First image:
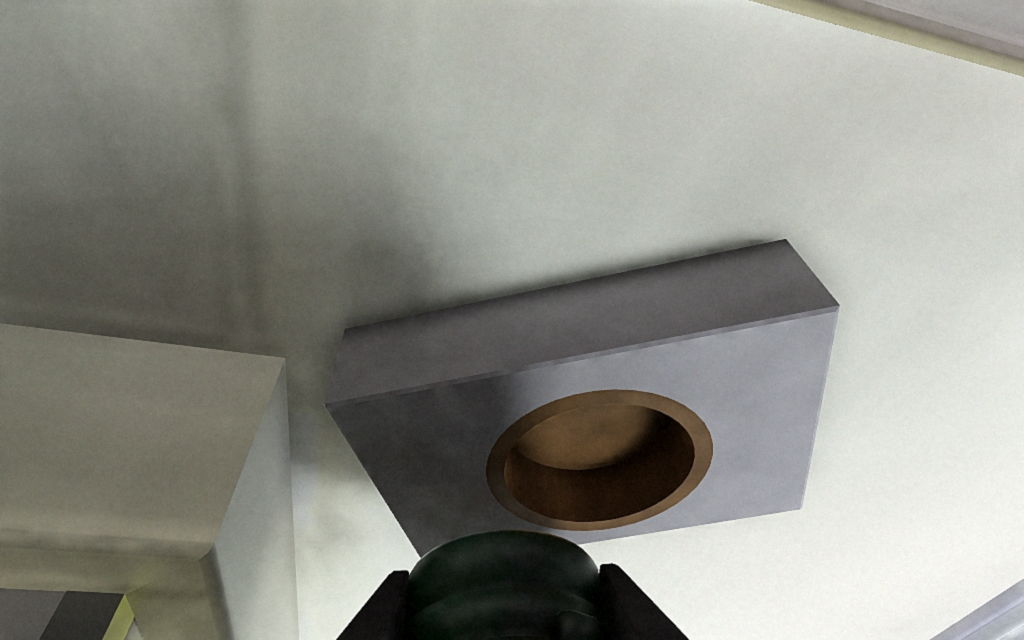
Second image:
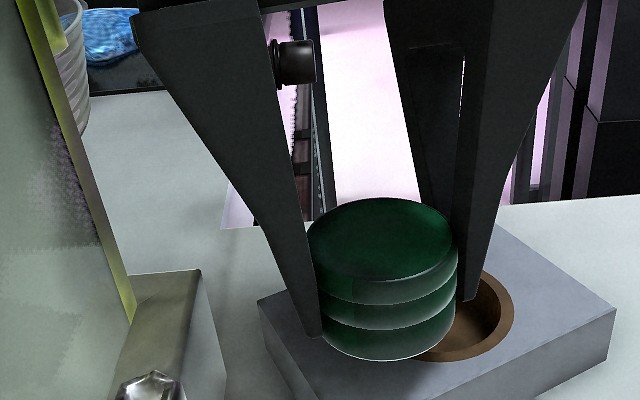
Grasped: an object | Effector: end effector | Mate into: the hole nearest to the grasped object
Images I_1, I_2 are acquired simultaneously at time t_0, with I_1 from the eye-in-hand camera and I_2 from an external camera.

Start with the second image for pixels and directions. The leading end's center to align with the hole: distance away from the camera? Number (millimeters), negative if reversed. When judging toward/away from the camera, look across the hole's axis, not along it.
18
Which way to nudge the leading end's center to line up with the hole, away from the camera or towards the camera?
away
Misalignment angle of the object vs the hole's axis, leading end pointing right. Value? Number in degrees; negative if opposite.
0
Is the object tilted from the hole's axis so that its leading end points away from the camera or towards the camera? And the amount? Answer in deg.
1° towards
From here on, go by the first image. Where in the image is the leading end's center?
(503, 580)
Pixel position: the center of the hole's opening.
(599, 468)
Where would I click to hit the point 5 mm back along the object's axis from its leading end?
(504, 608)
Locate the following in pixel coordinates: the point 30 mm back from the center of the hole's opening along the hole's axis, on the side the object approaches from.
(632, 637)
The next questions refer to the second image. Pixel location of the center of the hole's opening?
(434, 304)
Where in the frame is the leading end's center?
(382, 310)
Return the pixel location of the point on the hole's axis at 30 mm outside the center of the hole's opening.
(434, 214)
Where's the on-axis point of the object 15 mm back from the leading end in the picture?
(380, 261)
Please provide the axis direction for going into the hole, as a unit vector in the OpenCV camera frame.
[0.09, 0.85, 0.52]
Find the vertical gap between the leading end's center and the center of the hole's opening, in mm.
14
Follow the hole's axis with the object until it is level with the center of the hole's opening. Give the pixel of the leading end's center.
(385, 352)
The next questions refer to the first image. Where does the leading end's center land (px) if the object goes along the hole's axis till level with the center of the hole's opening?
(500, 510)
